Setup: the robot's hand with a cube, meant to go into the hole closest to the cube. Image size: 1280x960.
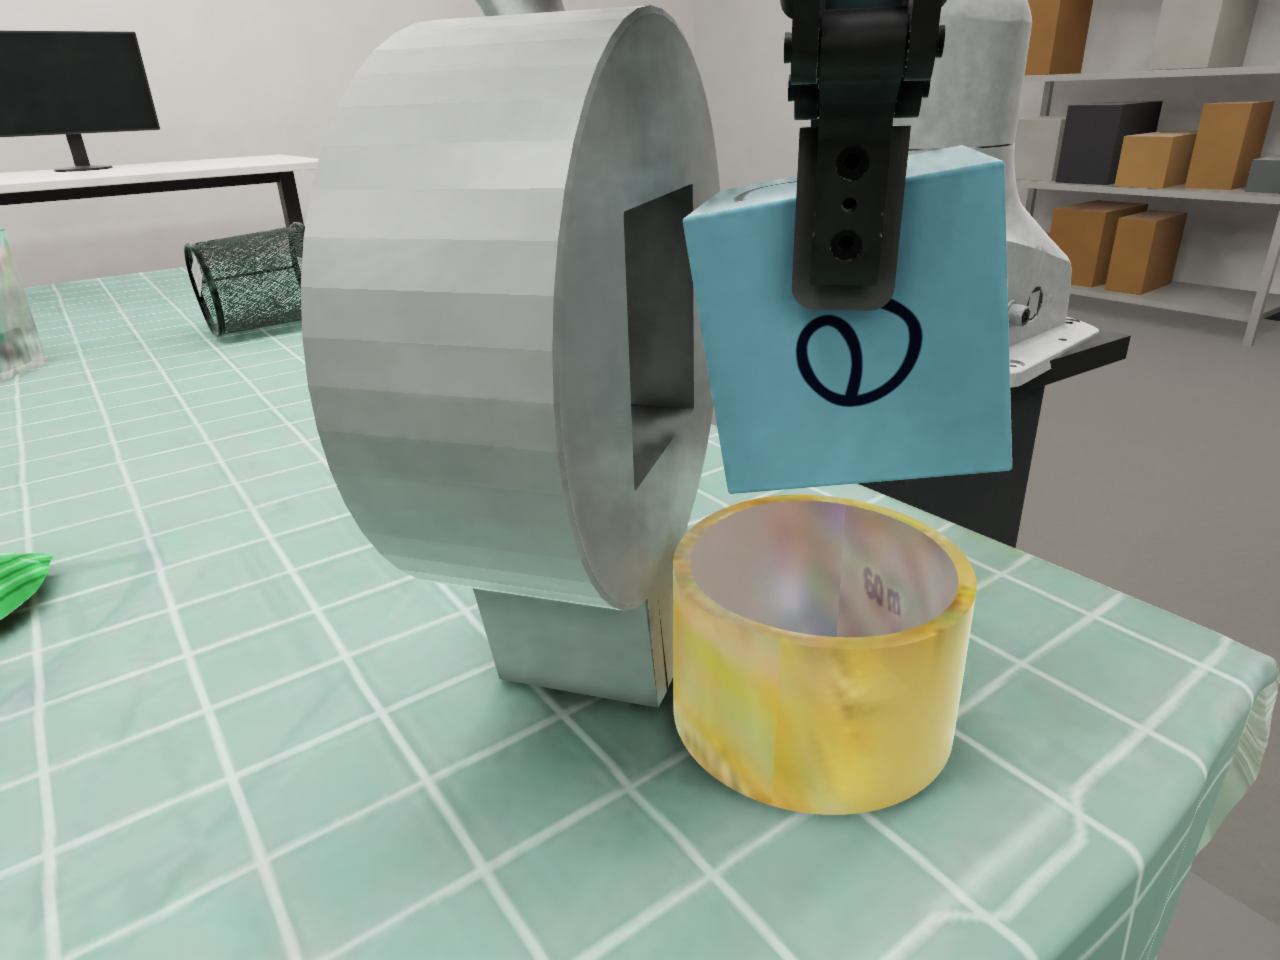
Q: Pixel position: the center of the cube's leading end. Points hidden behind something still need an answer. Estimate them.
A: [723, 332]

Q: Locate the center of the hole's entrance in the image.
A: [665, 328]

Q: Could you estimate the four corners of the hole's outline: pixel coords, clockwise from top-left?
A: [623, 211], [692, 183], [694, 409], [634, 492]

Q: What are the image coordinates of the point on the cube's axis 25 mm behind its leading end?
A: [814, 319]

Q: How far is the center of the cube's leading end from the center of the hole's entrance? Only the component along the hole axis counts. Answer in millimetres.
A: 17 mm

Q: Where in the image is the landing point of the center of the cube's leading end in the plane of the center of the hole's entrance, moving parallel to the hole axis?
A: [665, 329]

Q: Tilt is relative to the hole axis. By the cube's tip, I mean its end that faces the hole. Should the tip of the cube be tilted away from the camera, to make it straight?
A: Yes

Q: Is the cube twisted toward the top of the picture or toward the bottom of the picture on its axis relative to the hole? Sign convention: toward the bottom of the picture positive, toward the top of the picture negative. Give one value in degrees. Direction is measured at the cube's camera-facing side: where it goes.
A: 0

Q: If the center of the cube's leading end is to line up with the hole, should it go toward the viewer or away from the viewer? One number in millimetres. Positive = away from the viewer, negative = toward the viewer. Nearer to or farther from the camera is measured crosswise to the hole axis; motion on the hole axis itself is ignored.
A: -1

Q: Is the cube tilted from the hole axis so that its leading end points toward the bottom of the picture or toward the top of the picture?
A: Down

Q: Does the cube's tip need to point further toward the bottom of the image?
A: No

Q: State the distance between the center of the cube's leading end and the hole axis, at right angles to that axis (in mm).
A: 1
